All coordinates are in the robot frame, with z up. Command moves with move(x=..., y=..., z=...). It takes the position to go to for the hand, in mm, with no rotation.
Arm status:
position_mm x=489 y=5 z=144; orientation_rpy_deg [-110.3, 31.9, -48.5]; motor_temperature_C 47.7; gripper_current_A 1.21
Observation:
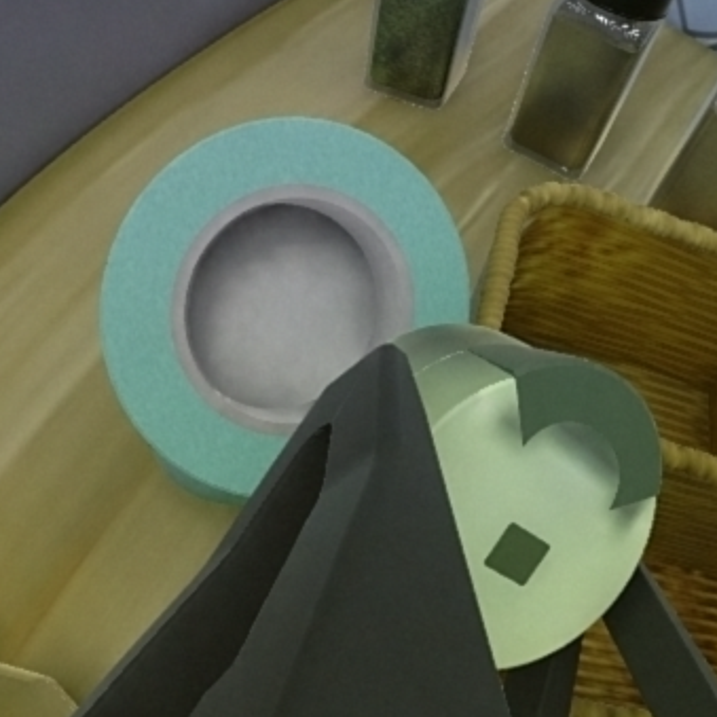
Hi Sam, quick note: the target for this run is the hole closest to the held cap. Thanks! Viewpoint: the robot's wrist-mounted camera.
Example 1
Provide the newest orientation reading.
[-110.3, 31.9, -48.5]

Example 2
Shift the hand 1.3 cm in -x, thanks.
move(x=476, y=5, z=144)
